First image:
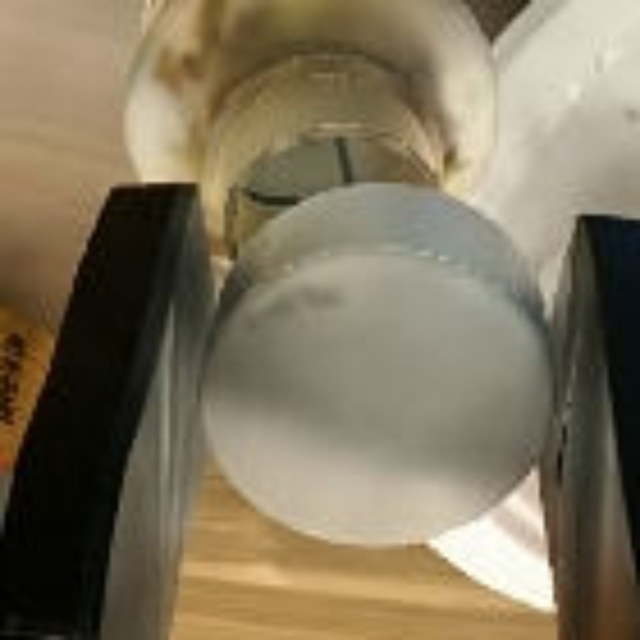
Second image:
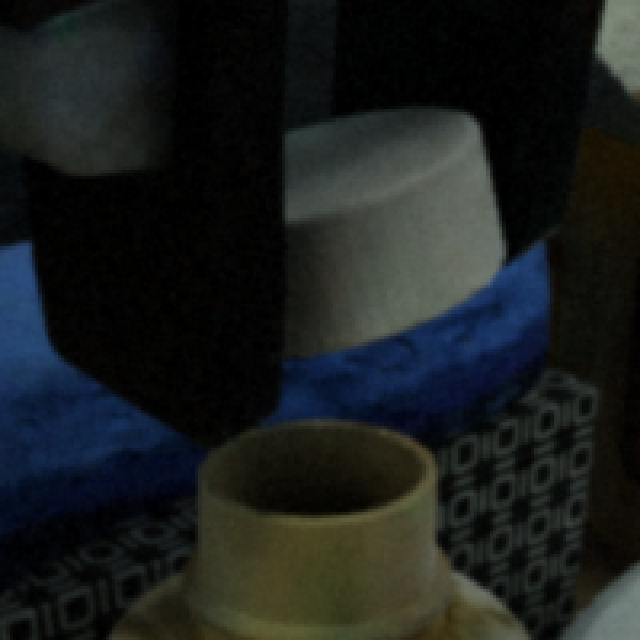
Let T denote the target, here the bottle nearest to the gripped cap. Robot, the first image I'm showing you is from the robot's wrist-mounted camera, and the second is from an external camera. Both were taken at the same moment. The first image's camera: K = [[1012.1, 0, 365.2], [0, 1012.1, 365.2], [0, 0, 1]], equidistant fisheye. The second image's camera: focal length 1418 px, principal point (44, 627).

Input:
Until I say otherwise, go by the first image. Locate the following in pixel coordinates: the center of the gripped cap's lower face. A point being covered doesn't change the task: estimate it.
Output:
(380, 336)
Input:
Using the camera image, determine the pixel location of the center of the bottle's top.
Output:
(334, 226)
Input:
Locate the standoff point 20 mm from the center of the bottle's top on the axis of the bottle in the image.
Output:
(362, 363)
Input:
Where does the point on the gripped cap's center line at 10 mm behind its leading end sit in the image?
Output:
(378, 404)
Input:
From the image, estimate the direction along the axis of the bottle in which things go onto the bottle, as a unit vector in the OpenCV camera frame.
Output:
[-0.13, -0.64, 0.75]
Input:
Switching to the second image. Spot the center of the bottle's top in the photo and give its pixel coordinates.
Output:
(315, 467)
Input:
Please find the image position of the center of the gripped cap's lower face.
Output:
(339, 291)
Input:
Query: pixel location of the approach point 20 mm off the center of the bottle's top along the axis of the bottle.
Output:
(317, 249)
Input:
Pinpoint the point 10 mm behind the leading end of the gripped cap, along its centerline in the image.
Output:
(314, 178)
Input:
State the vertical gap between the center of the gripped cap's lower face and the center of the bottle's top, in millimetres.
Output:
16
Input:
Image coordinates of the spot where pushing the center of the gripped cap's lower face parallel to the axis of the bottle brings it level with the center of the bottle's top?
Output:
(337, 461)
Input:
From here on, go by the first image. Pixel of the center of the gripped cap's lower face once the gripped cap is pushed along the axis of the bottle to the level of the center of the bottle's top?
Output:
(356, 232)
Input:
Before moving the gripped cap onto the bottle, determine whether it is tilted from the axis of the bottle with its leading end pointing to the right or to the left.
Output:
right
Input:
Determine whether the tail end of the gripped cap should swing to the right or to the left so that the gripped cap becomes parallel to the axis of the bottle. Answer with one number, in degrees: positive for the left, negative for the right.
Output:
-8
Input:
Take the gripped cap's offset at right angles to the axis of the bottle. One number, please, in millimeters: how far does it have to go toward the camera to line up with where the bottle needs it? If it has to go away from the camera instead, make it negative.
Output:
+1 mm
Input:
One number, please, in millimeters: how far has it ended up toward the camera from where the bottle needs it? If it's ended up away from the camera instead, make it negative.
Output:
-1 mm
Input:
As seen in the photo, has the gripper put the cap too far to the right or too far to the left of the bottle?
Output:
It has put it too far to the right.
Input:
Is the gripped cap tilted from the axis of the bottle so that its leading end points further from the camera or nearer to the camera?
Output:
further
